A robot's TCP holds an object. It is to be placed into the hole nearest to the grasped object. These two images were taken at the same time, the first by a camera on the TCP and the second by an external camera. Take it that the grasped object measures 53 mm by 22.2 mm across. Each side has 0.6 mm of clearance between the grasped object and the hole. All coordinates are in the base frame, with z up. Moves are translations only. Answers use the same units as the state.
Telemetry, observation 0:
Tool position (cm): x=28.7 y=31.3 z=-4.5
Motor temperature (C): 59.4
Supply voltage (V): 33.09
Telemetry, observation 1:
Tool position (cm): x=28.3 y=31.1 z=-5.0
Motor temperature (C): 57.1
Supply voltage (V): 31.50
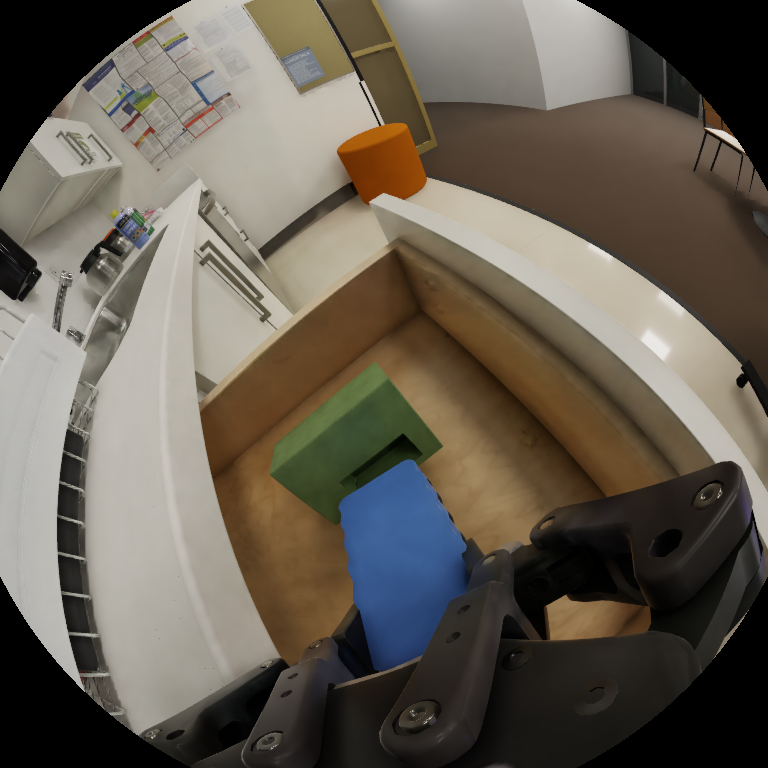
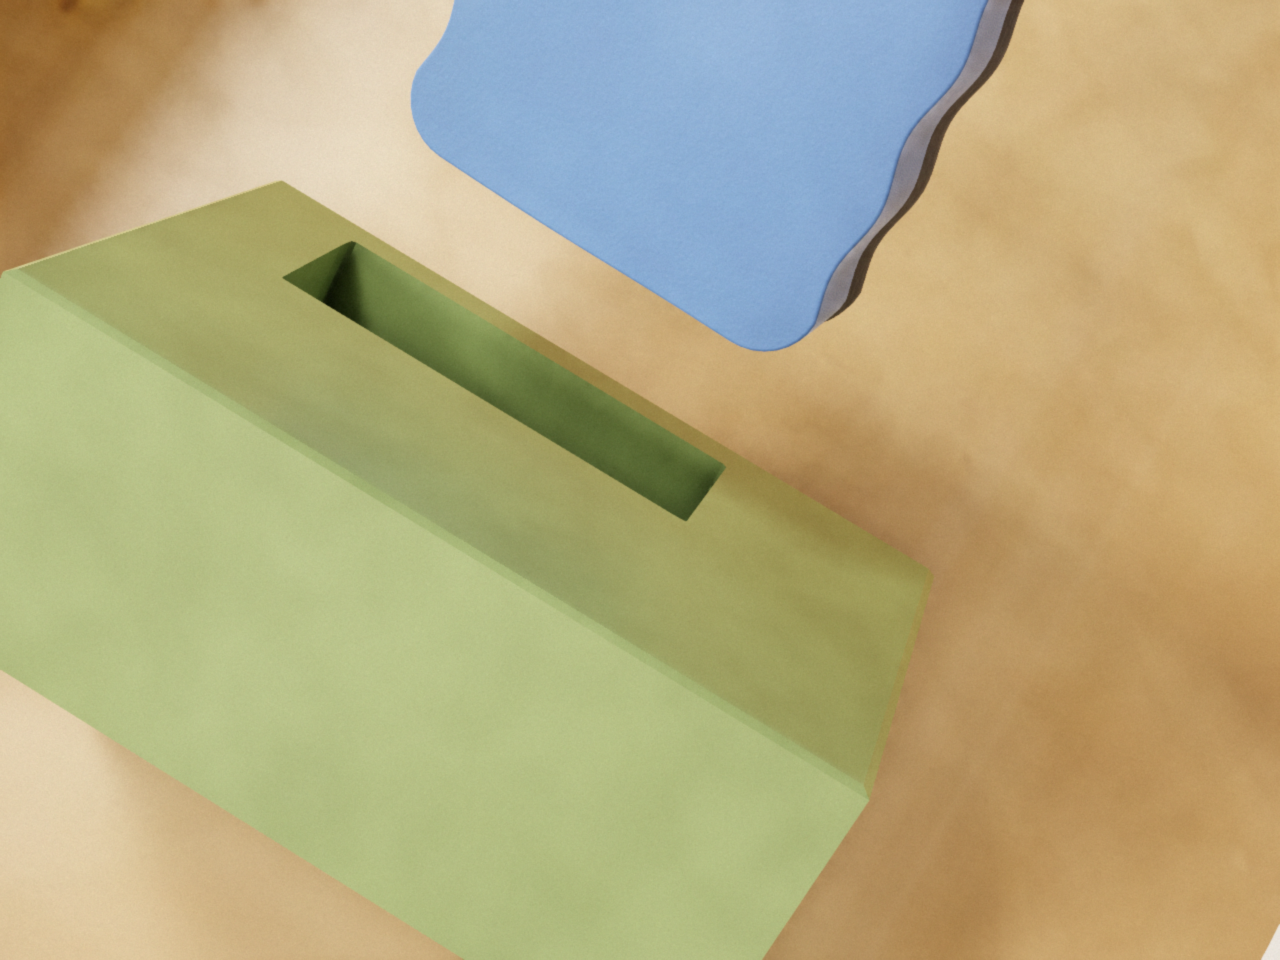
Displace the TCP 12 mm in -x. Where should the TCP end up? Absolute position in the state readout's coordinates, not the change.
x=27.1 y=31.1 z=-5.0
